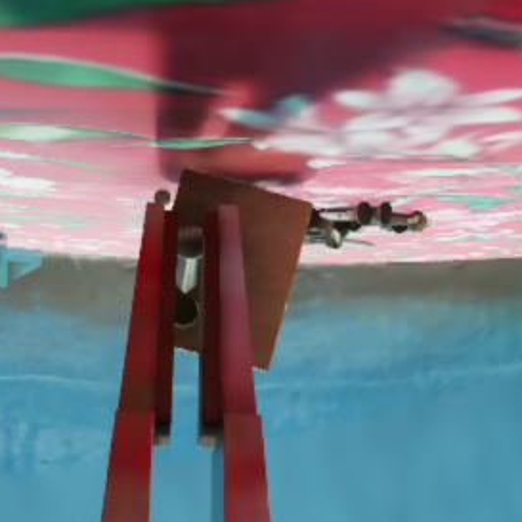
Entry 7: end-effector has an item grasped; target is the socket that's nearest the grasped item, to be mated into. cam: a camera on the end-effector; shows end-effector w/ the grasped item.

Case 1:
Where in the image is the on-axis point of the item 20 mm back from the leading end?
(189, 251)
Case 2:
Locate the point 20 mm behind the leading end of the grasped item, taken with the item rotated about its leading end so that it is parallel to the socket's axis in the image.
(185, 292)
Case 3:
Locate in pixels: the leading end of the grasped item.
(184, 292)
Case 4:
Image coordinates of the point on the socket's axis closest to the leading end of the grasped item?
(183, 312)
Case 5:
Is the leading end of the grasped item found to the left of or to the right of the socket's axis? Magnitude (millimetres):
right, 0.3 mm
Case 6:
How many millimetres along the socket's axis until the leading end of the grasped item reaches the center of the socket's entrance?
Hard to tell when looking along the axis: roughly 0 to 16 mm. A side view would help.
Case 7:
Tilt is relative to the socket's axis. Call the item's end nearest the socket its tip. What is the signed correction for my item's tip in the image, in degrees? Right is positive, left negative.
2°
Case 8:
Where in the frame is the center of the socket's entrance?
(183, 312)
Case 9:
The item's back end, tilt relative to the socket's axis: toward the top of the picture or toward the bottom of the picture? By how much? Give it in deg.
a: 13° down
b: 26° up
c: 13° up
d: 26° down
b
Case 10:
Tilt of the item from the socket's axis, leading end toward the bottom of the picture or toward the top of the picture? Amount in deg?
down, 26°
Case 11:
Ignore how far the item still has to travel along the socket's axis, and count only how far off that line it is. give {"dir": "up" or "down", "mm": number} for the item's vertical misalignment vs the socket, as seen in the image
{"dir": "up", "mm": 4.8}
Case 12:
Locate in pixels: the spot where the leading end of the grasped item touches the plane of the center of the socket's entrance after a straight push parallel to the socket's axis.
(184, 292)
